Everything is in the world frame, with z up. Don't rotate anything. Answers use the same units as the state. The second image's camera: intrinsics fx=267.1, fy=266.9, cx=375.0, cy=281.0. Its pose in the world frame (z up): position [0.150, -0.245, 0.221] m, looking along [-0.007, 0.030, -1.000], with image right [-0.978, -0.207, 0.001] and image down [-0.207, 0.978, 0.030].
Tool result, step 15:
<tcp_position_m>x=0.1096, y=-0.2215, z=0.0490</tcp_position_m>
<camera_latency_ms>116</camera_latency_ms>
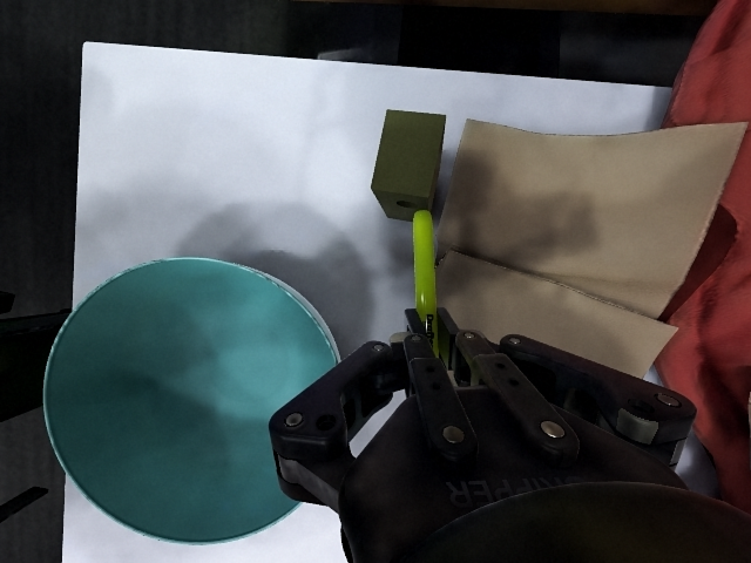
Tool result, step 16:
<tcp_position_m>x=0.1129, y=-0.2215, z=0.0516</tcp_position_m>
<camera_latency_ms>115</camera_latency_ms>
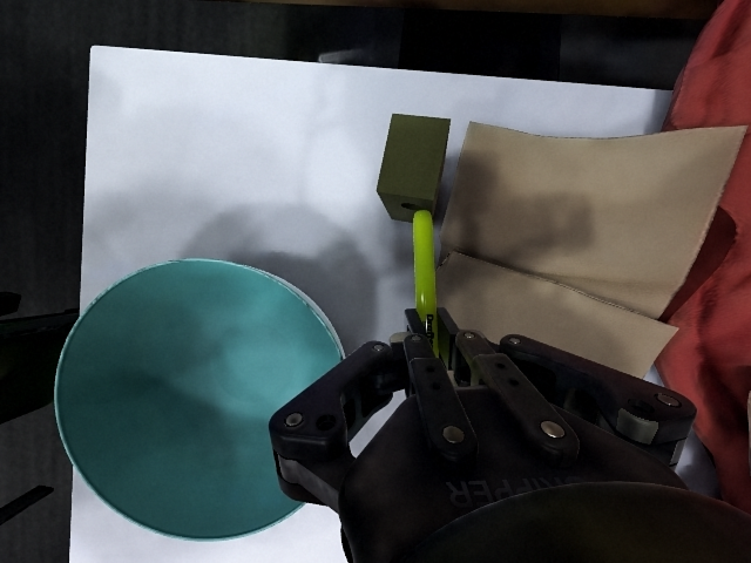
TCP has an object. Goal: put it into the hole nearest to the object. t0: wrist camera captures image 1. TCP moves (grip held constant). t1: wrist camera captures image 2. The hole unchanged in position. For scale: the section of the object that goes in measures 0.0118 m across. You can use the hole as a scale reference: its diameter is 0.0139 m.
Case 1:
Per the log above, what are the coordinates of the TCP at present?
x=0.1129, y=-0.2215, z=0.0516
